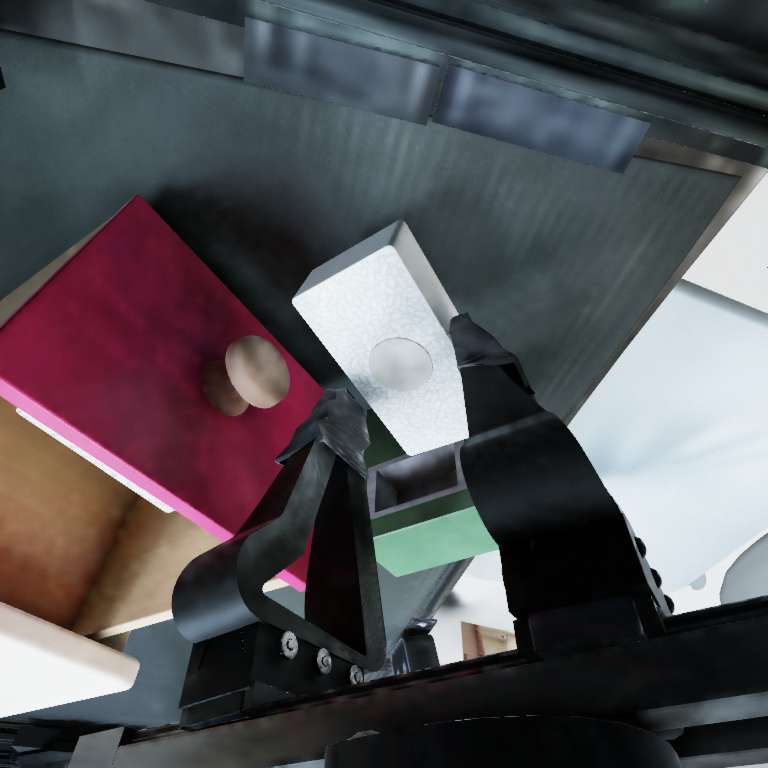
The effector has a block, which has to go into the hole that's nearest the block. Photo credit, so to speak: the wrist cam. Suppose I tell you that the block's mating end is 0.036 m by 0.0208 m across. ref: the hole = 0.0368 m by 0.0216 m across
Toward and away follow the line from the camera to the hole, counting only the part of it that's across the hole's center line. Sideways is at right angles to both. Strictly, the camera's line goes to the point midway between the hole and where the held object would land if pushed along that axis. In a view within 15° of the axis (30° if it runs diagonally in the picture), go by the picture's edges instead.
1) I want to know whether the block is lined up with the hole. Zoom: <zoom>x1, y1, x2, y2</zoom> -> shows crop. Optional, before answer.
<zoom>310, 180, 690, 560</zoom>
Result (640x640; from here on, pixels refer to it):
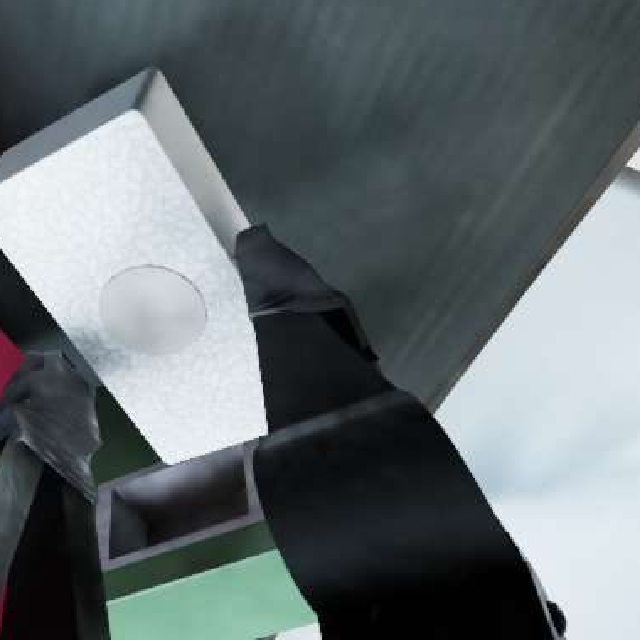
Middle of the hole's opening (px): (175,500)
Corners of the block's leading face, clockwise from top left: (179,404), (324,351), (325,416), (167,467)
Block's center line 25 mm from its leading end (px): (187,322)
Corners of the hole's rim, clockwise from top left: (112,488), (241,440), (249,514), (108,560)
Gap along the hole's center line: 20.0 mm
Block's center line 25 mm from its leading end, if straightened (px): (189,333)
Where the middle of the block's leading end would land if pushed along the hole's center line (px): (285,462)

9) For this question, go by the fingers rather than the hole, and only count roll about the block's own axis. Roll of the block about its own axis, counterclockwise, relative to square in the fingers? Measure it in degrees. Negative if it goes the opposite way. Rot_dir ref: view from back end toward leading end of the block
-5.9

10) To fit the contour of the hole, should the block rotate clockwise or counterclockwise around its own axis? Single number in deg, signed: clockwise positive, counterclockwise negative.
-4.6

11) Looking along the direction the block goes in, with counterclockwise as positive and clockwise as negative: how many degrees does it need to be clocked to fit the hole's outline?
4.6°

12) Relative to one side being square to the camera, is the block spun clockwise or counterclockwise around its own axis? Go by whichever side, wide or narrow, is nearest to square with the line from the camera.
Clockwise

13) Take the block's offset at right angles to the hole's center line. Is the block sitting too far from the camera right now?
No

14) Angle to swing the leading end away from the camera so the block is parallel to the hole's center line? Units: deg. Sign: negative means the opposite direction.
8.4

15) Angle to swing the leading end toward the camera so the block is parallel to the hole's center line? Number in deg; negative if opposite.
-8.4
